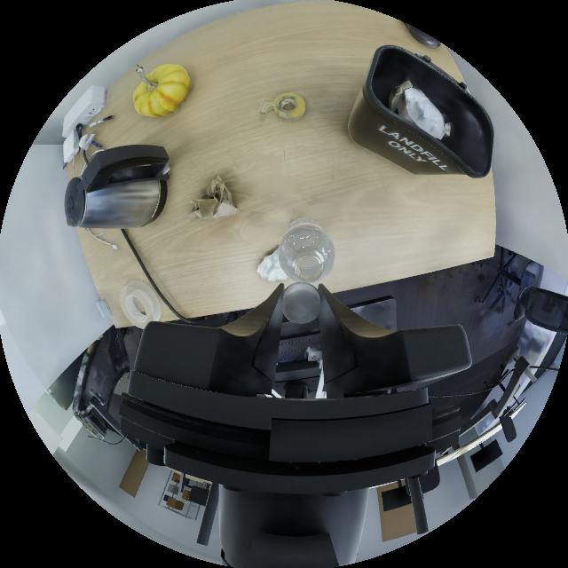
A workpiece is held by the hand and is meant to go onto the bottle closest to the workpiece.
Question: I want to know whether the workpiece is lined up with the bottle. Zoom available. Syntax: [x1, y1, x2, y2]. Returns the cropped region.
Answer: [240, 240, 340, 340]
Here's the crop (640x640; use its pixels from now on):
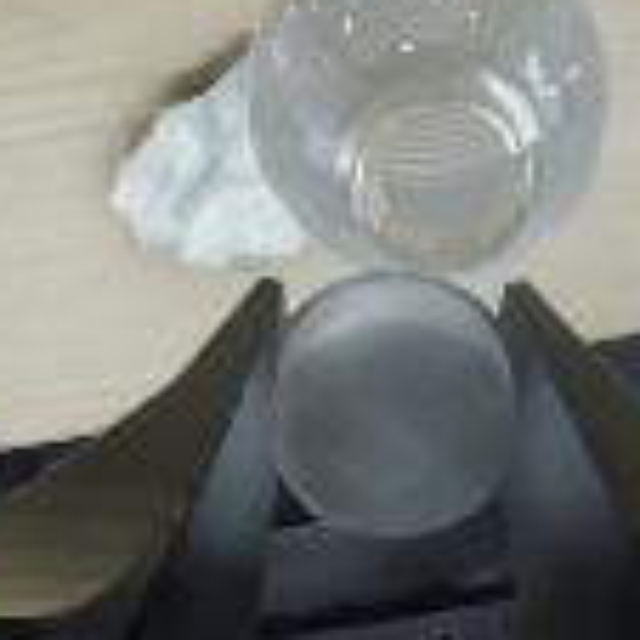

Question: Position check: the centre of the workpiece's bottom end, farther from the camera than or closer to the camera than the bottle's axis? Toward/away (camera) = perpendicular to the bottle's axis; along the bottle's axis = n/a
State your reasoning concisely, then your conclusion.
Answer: Leading end at (392, 384), bottle at (441, 190)
Gap along the axis ≈ 35.0 mm
Pushed straight on, it lands at (391, 267)
Its miss has a component of 73.6 px farther from the camera
Scale that way ≈ 6.84 px/mm
Offset = 73.6 / 6.84 = 10.8 mm
=> farther
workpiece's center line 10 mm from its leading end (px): (393, 426)
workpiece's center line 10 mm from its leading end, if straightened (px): (392, 428)
